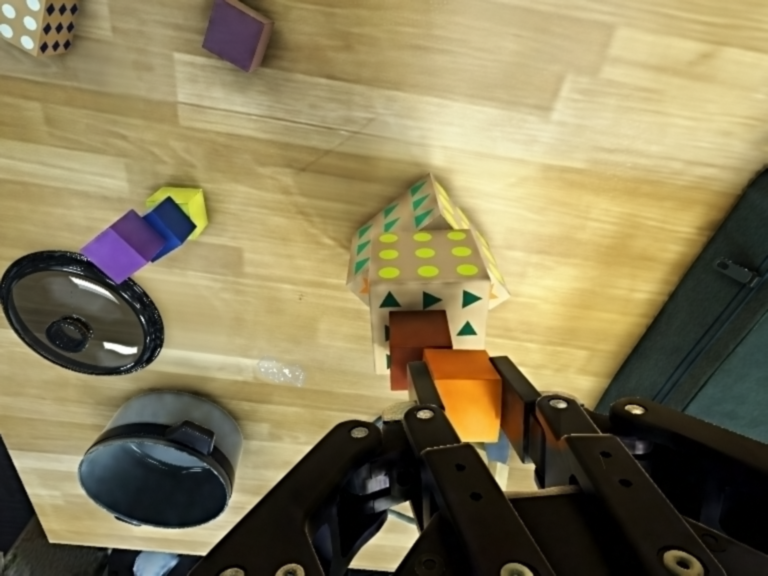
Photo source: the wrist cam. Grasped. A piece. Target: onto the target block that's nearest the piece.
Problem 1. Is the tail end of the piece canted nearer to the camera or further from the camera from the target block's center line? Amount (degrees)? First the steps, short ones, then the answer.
If it were straight, the piece would be seen about 45° from end-on
It's seen about 30° from end-on
Its tail end leans 45 - 30 = 15° nearer to the camera, so its leading end points further from the camera
=> nearer, 15°
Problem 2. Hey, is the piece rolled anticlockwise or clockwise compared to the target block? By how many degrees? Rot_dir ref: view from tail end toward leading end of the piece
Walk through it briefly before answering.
Across its leading end, its midline runs from (421, 377) to (482, 377)
Matched to the target block, that would run from (420, 379) to (482, 375)
So it's rolled about 5° clockwise
=> clockwise, 5°
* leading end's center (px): (451, 377)
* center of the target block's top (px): (420, 369)
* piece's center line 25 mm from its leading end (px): (466, 411)
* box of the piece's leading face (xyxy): [418, 348, 485, 405]
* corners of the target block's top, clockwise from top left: (389, 347), (453, 345), (450, 390), (390, 391)
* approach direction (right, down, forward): [0.00, -0.54, 0.84]
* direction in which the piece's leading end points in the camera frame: [-0.06, -0.28, 0.96]
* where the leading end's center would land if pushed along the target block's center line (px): (450, 369)
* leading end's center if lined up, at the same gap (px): (421, 377)
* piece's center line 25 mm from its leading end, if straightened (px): (460, 426)
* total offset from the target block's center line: 12.3 mm
